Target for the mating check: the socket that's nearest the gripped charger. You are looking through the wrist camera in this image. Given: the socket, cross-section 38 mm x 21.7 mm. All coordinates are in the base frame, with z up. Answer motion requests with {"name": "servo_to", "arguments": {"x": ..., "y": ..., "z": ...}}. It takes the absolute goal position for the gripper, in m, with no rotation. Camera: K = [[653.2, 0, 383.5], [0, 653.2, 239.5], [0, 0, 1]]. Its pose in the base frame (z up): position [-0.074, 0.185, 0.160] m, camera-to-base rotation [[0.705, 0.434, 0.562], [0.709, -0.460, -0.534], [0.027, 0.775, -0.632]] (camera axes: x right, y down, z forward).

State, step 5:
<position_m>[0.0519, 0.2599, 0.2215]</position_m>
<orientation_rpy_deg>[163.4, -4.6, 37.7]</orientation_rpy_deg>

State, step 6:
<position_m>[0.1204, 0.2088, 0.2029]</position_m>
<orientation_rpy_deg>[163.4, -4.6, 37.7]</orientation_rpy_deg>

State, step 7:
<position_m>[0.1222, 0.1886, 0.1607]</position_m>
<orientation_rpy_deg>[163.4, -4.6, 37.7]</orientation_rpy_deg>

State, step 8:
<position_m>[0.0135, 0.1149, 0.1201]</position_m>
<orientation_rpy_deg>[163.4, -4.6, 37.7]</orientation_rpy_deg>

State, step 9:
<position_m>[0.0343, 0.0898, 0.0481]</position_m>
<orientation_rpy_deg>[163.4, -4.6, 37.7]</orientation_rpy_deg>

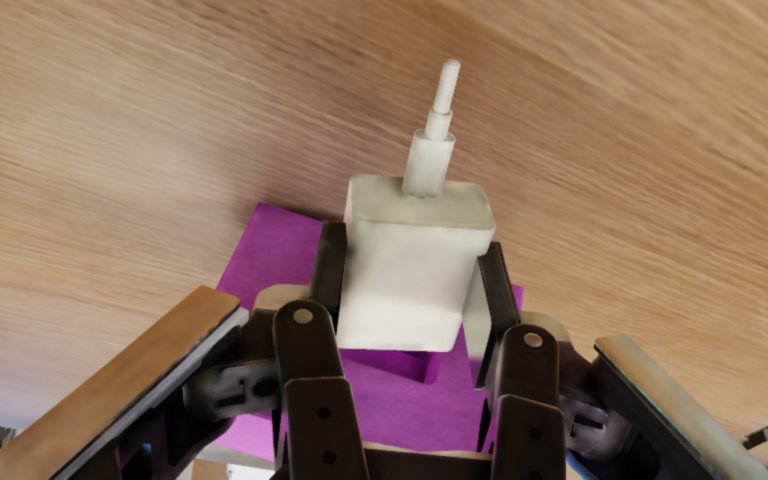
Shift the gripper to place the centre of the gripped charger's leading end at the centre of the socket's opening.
{"name": "servo_to", "arguments": {"x": 0.0366, "y": 0.0872, "z": 0.0445}}
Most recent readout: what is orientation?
[163.4, -4.6, 37.7]
